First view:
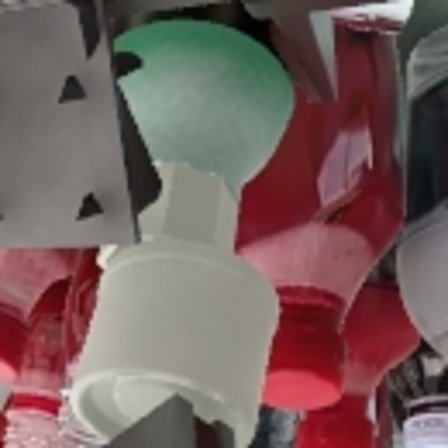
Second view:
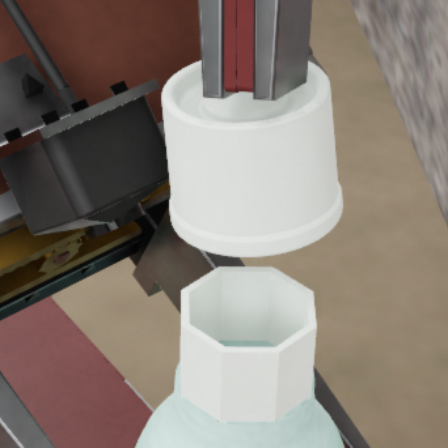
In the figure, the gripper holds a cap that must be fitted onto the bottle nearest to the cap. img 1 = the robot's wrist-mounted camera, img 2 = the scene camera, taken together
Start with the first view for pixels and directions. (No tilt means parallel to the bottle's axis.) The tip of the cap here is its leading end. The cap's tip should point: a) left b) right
a
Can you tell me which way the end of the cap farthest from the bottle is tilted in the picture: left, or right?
Left
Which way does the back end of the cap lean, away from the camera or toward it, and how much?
Toward the camera, 8 degrees.
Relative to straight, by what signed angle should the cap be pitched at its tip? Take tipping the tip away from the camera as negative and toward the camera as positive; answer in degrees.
+8°
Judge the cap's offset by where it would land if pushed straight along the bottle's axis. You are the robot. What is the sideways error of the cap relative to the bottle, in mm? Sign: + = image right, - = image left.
+5.7 mm
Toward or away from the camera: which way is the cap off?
Toward the camera
